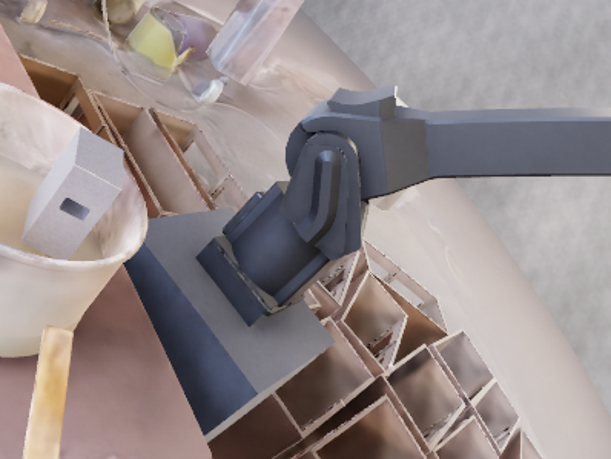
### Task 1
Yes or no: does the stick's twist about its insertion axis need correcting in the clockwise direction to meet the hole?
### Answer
Yes
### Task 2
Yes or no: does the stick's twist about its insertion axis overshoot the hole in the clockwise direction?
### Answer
No
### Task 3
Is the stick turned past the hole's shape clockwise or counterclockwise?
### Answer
counterclockwise
